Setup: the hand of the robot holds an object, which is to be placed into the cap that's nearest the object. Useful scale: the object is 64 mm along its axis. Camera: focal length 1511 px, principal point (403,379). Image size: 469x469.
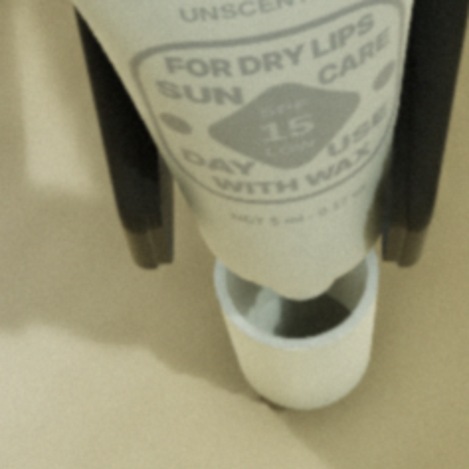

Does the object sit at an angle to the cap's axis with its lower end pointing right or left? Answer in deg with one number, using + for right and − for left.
1
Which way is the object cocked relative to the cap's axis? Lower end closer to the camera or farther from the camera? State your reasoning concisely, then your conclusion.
Lower end at (300,266)
30 mm back along its center line: (278,121)
If it were straight, that would be at (280,93)
The difference has a component of 26.8 px closer to the camera
At about 12.15 px/mm, that's 26.8 / 12.15 = 2.2 mm
Its rear end leans asin(2.2 / 30) = 4° that way, so its lower end points farther from the camera
Answer: farther
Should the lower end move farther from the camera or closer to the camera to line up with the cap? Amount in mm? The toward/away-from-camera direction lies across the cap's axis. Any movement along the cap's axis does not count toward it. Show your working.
Lower end at (300,266), cap at (296,273)
Gap along the axis ≈ 0.9 mm
Pushed straight in, it lands at (301,270)
Its miss has a component of 1.6 px farther from the camera
Scale that way ≈ 9.98 px/mm
Offset = 1.6 / 9.98 = 0.2 mm
Answer: closer, 0.2 mm
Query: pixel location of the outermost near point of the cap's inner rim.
(304,338)
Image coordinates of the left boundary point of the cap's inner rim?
(226,281)
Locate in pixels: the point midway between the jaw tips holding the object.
(288,244)
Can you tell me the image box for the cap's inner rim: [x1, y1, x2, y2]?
[226, 210, 366, 337]
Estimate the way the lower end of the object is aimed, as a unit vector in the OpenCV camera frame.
[-0.01, 0.28, 0.96]
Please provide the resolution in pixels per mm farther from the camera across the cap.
10.0
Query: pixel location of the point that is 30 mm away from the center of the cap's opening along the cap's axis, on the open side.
(274,102)
